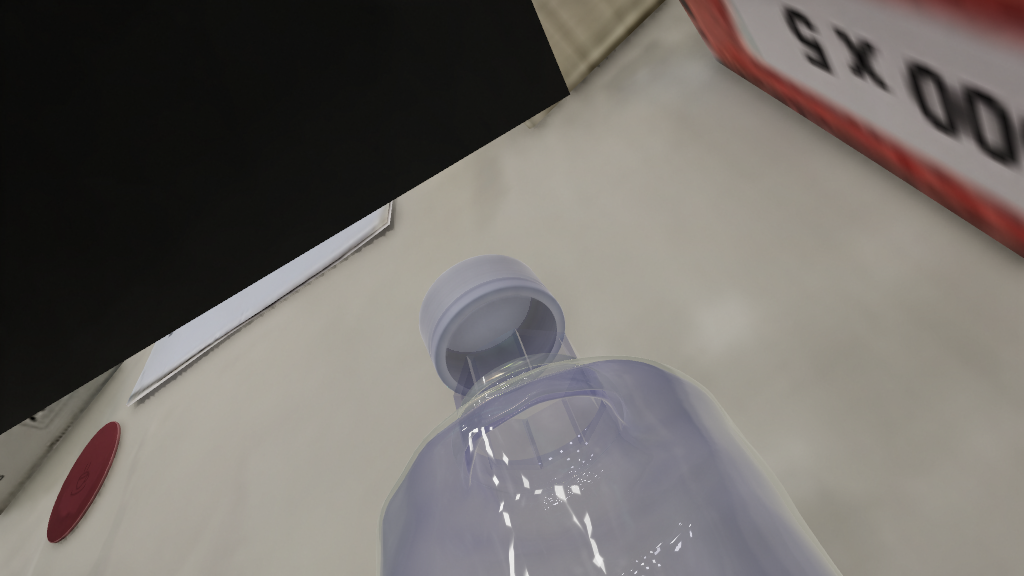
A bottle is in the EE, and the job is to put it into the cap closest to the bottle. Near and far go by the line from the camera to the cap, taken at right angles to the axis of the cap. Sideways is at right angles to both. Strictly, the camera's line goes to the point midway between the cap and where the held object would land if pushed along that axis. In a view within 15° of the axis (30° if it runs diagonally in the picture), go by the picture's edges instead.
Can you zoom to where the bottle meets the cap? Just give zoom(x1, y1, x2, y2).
zoom(300, 126, 750, 576)
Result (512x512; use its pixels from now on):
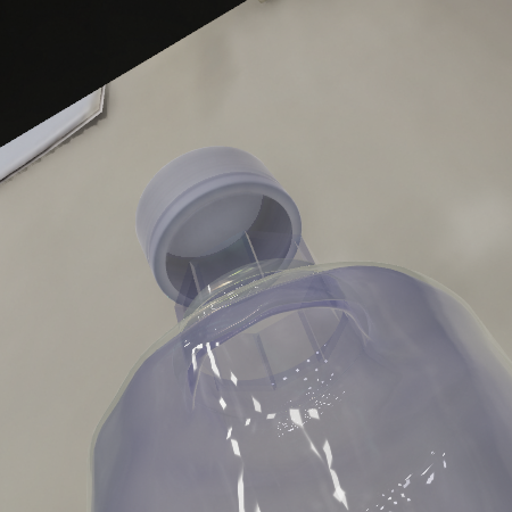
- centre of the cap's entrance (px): [230, 249]
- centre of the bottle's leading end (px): [250, 287]
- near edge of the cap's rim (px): [203, 204]
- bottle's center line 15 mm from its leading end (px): [275, 359]
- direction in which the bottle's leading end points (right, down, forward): [-0.24, -0.58, 0.78]
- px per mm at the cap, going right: 5.2
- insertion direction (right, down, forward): [-0.38, -0.52, 0.77]
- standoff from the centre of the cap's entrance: 17.5 mm
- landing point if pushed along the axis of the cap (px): [213, 227]
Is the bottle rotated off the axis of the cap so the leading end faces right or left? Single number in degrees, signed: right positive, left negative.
8.6
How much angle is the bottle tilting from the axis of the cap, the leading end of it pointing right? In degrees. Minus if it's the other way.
8.6
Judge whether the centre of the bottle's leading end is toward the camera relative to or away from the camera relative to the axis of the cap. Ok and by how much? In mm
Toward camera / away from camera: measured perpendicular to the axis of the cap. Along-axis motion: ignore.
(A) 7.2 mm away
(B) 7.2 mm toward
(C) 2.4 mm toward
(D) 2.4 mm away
B
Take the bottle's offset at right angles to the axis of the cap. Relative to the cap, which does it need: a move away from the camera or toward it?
away
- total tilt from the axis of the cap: 8.7°
